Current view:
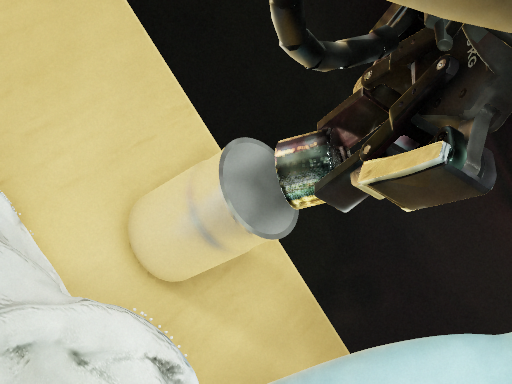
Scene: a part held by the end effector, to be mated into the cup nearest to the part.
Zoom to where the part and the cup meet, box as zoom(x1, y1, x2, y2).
zoom(170, 90, 390, 310)
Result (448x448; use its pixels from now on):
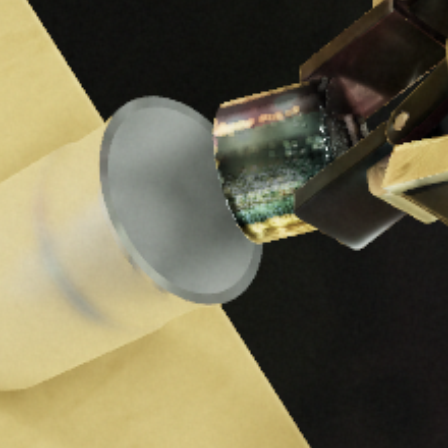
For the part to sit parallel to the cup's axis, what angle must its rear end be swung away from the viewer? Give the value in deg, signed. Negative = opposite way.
-19
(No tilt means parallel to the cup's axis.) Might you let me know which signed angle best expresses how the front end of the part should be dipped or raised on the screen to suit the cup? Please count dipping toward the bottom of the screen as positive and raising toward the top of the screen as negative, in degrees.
+12°
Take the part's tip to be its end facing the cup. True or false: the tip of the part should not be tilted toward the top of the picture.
True
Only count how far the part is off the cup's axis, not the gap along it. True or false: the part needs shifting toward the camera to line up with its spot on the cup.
True
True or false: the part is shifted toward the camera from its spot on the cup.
False
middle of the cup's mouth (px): x=181, y=200
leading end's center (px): x=240, y=173
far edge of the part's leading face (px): x=260, y=157
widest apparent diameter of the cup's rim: 198 px
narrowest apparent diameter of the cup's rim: 128 px
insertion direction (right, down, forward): [-0.67, 0.35, 0.65]
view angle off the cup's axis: 50°
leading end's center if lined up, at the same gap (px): x=223, y=178
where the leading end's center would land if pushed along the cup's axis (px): x=199, y=194
